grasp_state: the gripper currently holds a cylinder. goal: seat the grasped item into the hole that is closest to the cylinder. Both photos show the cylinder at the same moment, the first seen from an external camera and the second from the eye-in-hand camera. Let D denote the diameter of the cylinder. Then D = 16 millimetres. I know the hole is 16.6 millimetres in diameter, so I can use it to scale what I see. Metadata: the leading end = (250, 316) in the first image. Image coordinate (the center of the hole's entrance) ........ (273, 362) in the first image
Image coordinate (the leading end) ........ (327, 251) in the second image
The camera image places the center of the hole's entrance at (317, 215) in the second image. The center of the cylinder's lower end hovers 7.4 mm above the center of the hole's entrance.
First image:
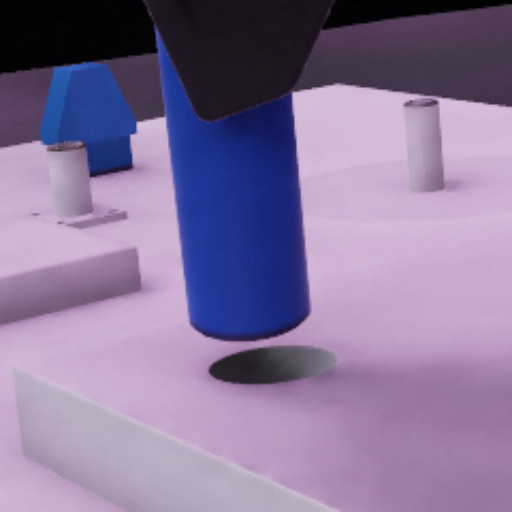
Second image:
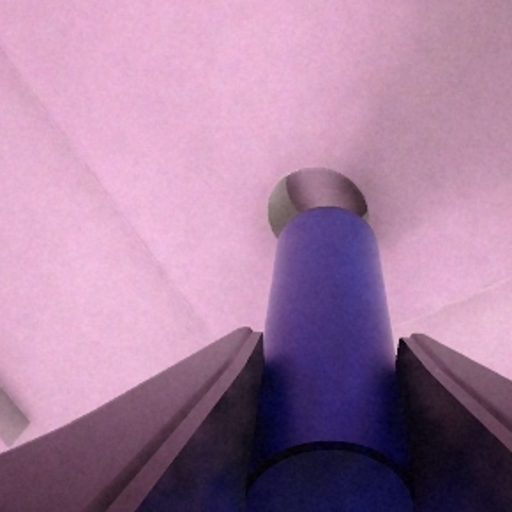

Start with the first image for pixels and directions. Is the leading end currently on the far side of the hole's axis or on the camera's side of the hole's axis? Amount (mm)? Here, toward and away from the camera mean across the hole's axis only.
camera's side, 3 mm
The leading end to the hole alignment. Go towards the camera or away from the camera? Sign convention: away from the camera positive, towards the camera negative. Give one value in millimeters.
3
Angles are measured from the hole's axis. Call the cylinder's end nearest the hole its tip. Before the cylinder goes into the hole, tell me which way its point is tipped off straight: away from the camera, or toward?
Away
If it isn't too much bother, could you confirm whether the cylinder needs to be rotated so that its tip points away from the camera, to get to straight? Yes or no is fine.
No
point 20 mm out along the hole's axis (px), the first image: (259, 215)
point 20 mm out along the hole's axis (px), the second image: (291, 276)
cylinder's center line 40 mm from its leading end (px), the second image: (329, 440)
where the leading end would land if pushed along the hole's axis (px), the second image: (334, 230)
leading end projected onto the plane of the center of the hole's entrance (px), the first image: (255, 371)
